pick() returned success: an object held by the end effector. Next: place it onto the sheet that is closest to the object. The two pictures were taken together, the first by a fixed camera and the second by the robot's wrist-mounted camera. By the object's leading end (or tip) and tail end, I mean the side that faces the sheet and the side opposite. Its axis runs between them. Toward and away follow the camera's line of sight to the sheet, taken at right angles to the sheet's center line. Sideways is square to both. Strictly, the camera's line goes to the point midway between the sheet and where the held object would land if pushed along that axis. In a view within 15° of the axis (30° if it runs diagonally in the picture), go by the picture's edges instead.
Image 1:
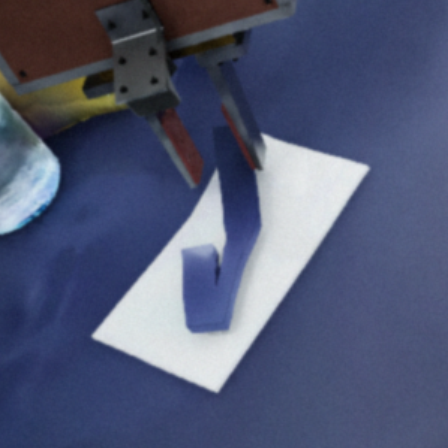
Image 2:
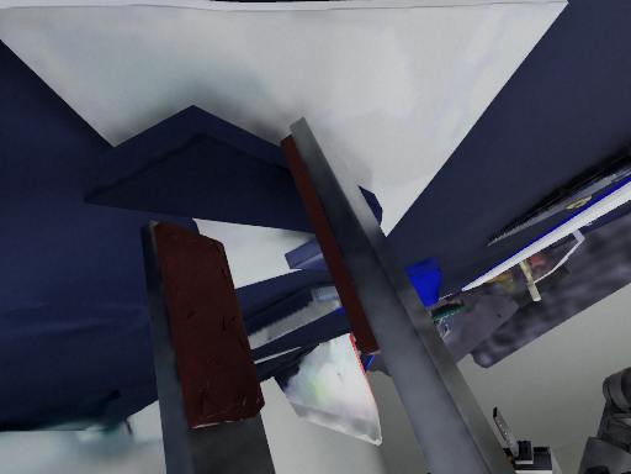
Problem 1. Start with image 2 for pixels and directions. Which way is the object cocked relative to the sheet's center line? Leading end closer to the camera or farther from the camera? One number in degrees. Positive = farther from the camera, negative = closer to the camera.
-1
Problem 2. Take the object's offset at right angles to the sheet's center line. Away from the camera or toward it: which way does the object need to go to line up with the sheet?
away
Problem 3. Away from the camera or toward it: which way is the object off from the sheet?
toward
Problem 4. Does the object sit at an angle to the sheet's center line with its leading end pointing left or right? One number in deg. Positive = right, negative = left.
-3
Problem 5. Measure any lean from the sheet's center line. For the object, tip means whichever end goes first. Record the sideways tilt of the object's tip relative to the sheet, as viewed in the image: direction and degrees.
Left, 3°
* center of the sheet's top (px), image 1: (230, 244)
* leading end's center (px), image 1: (228, 224)
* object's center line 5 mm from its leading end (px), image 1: (224, 218)
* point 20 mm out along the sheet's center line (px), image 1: (213, 220)
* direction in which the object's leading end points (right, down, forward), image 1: [0.28, 0.53, 0.80]
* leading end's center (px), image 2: (316, 218)
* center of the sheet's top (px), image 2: (313, 206)
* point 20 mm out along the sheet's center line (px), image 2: (332, 255)
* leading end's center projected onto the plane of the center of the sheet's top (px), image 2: (308, 198)
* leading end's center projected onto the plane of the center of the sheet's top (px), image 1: (234, 233)
